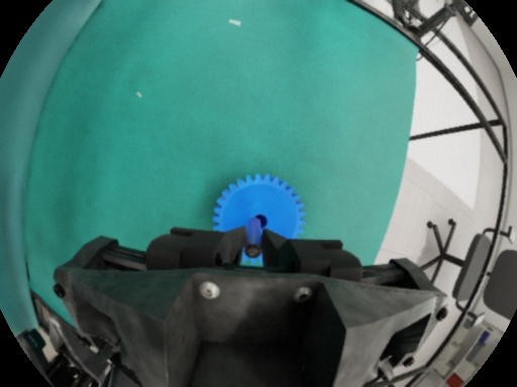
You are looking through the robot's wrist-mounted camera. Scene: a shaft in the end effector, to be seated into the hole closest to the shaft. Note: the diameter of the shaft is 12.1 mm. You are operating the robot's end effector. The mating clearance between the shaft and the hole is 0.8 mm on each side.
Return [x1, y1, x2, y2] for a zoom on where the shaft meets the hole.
[210, 160, 320, 270]
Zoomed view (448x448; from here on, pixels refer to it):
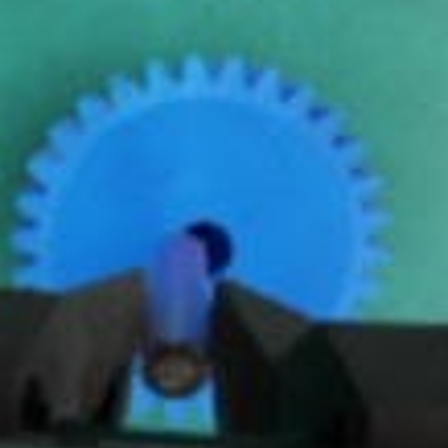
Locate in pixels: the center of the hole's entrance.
(203, 250)
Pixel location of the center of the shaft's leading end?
(180, 255)
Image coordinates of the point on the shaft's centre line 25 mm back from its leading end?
(177, 301)
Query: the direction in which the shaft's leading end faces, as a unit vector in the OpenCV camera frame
[0.00, -0.23, 0.97]
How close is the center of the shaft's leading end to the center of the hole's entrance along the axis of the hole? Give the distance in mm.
Can't tell exactly when looking along the axis: about 8 to 29 mm. A side view would help.
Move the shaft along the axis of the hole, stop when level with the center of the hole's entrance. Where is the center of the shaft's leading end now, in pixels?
(177, 242)
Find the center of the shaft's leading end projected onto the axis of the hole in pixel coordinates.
(208, 264)
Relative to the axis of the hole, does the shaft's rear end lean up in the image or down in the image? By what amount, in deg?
9° down
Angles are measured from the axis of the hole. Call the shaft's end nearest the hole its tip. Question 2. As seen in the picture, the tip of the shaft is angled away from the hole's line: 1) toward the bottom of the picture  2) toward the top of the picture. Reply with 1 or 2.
2
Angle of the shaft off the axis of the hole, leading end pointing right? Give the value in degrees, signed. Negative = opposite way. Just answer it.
4
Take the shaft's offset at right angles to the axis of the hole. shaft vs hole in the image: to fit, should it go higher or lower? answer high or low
low
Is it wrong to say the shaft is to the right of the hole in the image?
Yes
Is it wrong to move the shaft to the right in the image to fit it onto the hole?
No
